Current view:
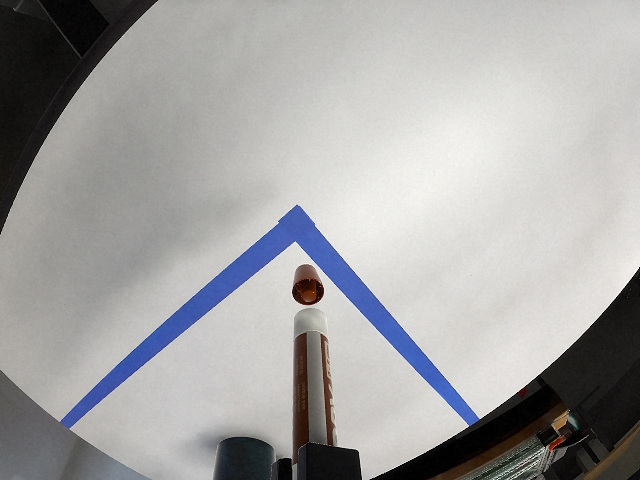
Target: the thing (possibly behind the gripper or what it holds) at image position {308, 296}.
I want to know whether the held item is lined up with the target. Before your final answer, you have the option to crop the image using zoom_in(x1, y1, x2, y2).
zoom_in(260, 270, 370, 380)
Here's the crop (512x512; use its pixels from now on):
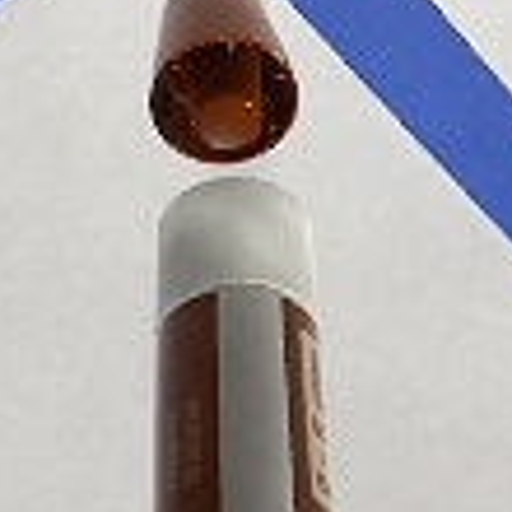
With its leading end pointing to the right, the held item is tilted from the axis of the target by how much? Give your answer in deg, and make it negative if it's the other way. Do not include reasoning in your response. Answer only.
4
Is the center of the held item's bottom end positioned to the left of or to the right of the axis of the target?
Left
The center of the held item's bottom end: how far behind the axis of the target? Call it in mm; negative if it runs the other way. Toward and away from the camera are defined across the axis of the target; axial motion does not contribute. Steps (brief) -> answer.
Leading end at (234, 231), target at (227, 124)
Gap along the axis ≈ 15.6 mm
Pushed straight on, it lands at (224, 158)
Its miss has a component of 33.2 px away from the viewer
Scale that way ≈ 6.74 px/mm
Offset = 33.2 / 6.74 = 4.9 mm
Answer: 4.9
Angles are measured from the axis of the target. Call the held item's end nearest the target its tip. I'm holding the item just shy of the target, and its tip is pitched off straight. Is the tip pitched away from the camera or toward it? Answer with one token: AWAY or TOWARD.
TOWARD
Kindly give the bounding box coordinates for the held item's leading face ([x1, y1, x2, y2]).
[158, 175, 311, 283]
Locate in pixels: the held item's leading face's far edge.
(242, 283)
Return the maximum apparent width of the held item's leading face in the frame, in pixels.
153 px
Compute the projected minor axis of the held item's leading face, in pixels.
108 px
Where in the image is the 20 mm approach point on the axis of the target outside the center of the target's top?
(240, 218)
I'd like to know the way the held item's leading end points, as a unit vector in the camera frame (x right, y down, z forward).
[-0.04, -0.50, 0.87]
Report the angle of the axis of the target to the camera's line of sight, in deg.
32°
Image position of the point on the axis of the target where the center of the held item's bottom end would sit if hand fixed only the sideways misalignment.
(237, 196)
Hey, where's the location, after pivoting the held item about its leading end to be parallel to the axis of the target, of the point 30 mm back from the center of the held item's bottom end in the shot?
(258, 407)
